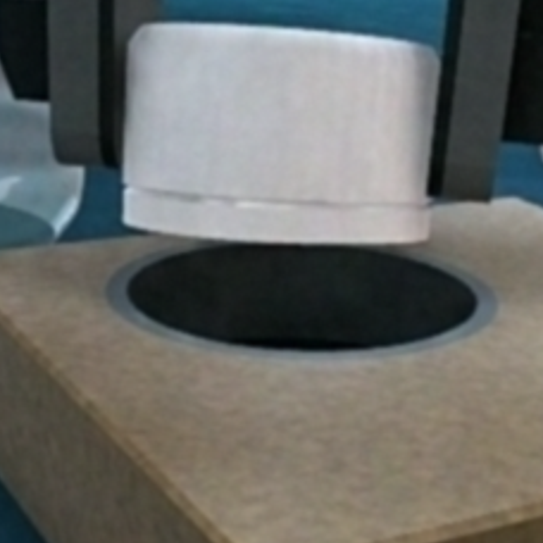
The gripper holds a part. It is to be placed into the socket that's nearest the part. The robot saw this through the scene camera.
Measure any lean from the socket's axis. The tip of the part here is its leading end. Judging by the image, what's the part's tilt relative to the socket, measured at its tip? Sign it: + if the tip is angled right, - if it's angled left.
-2°

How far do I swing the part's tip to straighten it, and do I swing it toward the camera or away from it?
10°, away from the camera

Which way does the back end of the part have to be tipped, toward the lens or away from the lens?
Toward the lens

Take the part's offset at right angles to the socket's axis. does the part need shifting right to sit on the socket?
yes
